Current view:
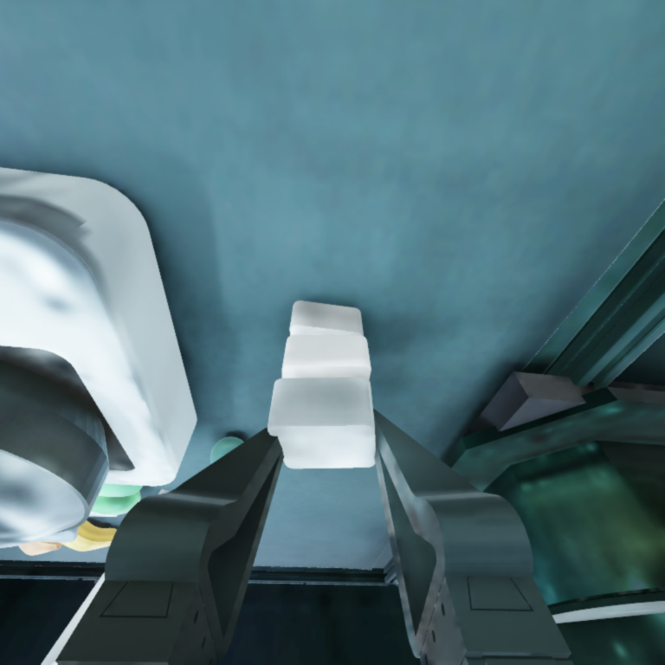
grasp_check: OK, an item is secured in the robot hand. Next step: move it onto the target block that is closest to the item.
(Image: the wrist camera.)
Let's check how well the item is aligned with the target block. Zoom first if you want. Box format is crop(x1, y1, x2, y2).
crop(240, 320, 420, 500)
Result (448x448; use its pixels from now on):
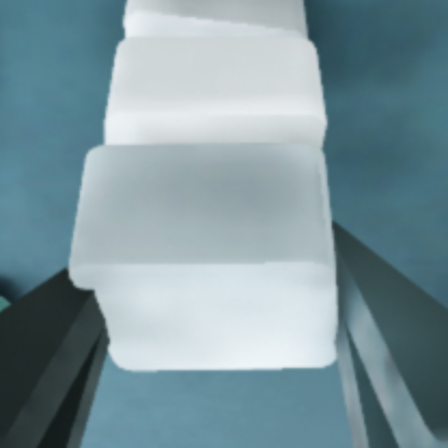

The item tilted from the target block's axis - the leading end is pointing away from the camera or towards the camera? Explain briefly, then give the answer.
Leading end at (217, 204)
20 mm back along its center line: (214, 313)
If it were straight, that would be at (216, 307)
The difference has a component of 6.6 px away from the camera
At about 3.26 px/mm, that's 6.6 / 3.26 = 2.0 mm
Its back end leans asin(2.0 / 20) = 6° that way, so its leading end points towards the camera
Answer: towards

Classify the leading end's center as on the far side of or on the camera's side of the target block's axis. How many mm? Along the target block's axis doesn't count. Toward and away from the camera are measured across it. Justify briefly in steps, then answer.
Leading end at (217, 204), target block at (208, 187)
Gap along the axis ≈ 7.9 mm
Pushed straight on, it lands at (217, 169)
Its miss has a component of 18.0 px towards the camera
Scale that way ≈ 3.35 px/mm
Offset = 18.0 / 3.35 = 5.4 mm
Answer: camera's side, 5.4 mm

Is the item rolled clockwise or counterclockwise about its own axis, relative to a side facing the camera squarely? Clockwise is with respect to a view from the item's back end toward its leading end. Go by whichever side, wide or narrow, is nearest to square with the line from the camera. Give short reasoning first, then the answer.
Across its leading end, its midline runs from (107, 208) to (328, 200)
Square to the camera, that would run from (105, 202) to (328, 206)
So it's rolled about 6° counterclockwise
Answer: counterclockwise

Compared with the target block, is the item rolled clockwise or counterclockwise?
counterclockwise

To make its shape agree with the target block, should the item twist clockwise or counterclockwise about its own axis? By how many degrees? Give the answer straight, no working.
clockwise, 6 degrees

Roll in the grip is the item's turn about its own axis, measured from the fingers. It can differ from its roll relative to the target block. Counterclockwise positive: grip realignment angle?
-6°

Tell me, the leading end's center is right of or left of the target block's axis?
right

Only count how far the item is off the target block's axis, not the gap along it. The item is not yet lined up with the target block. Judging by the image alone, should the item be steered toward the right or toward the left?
Toward the left

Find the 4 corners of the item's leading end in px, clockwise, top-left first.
(81, 143), (329, 131), (327, 255), (127, 262)

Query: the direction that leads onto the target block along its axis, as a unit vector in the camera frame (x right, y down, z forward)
[-0.01, -0.65, 0.76]

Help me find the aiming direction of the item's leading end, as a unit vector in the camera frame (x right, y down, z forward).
[0.01, -0.72, 0.69]

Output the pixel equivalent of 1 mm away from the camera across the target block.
3.3

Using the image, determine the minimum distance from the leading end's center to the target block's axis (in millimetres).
5.6 mm
